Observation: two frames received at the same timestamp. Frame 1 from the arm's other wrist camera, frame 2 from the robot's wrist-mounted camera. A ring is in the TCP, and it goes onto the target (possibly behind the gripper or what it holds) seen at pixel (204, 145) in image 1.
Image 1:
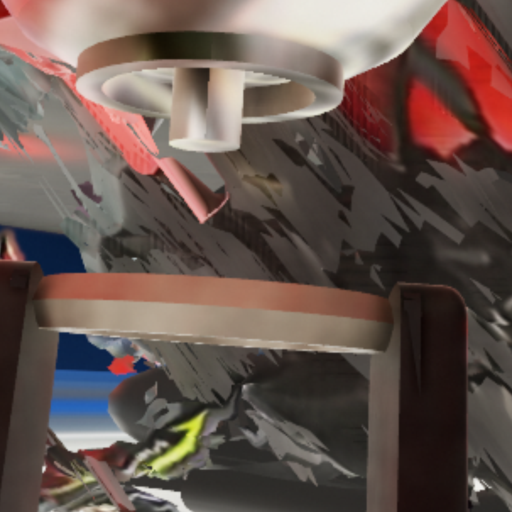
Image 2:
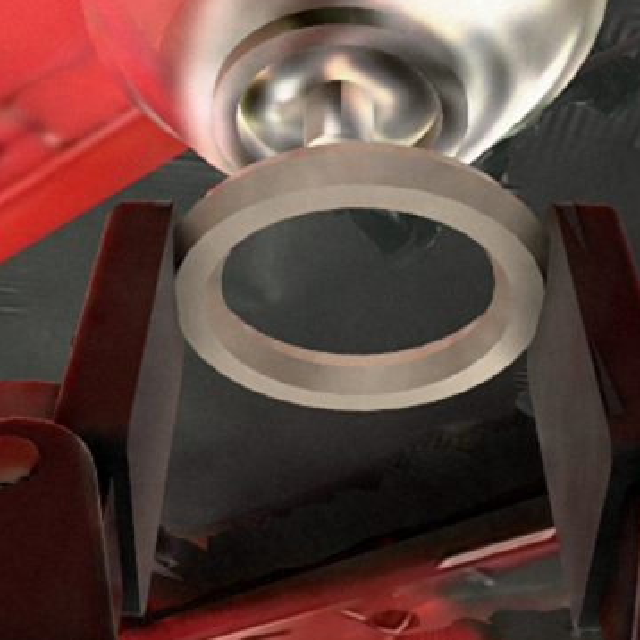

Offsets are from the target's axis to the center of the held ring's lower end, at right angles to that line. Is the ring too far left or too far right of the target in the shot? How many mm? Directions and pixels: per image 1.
Right, 2.0 mm

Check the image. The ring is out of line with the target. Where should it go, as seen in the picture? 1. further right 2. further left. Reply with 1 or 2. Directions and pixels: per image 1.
2

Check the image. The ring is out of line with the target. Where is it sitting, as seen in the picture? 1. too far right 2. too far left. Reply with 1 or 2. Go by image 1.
1
